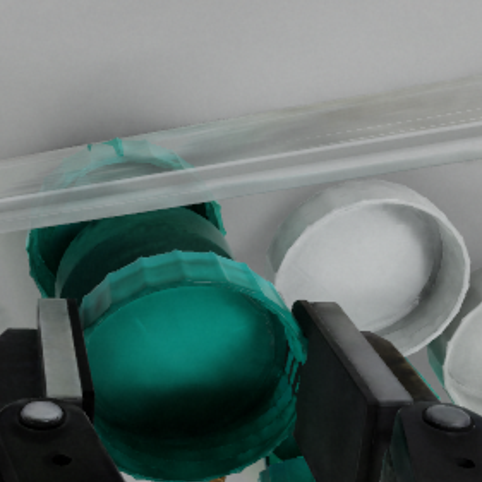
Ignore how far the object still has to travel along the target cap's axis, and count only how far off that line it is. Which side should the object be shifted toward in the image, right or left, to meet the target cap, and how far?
Left, 2.7 mm
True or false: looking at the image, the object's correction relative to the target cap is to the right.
False
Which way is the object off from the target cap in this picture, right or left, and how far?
Right, 2.7 mm
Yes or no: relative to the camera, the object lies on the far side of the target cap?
No
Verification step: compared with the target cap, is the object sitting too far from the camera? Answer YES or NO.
NO
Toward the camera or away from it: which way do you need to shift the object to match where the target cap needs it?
Away
